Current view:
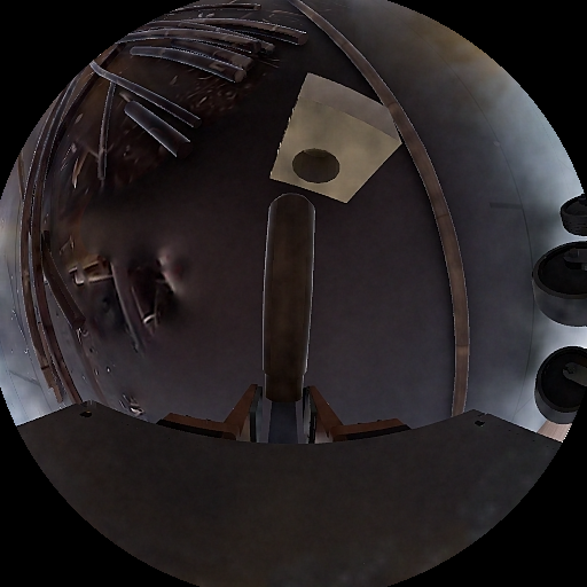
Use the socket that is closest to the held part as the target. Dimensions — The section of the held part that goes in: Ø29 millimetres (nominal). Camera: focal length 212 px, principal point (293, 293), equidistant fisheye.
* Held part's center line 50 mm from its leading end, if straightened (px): (279, 272)
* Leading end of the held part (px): (292, 201)
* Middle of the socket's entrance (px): (315, 167)
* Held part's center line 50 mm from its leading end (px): (288, 276)

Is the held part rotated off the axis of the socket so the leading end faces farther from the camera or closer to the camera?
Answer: Closer

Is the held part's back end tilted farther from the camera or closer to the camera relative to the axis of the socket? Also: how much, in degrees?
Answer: Farther, 8°

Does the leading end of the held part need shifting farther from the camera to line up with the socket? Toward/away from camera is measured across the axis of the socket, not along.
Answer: No

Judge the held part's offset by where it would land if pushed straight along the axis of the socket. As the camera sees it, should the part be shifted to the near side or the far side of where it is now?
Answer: the near side
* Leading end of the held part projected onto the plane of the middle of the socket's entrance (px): (297, 175)
